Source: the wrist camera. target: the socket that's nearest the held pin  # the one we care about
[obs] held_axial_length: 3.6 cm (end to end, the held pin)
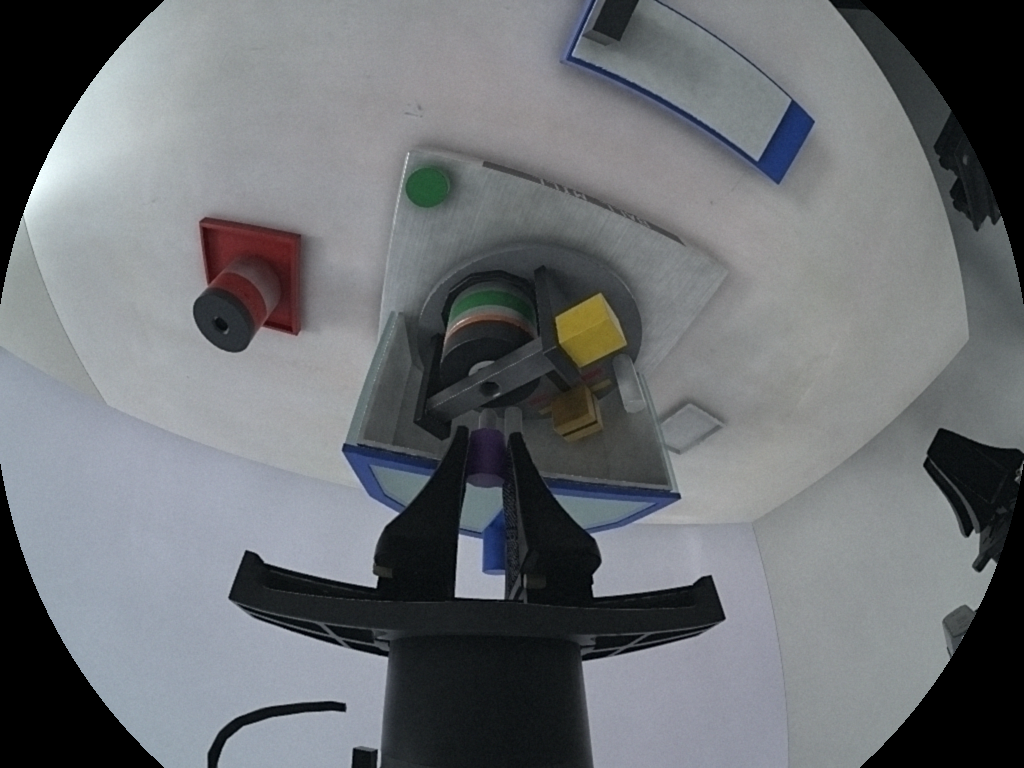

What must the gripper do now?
Tilt the held pin's rear end 4° toward the camera, pivoting on its leading end. Shift the held pin 4.3 mm toward the camera. Then push it straight in.

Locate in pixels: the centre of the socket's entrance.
(489, 389)

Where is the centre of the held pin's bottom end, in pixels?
(488, 411)

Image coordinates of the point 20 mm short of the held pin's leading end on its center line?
(486, 448)

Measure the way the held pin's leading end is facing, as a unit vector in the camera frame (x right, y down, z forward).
[0.01, -0.78, 0.62]

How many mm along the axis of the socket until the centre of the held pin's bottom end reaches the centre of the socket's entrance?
10.3 mm

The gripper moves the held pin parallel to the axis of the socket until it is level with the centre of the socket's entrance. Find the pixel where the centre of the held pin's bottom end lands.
(489, 395)

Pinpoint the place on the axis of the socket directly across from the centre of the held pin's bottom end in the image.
(489, 406)
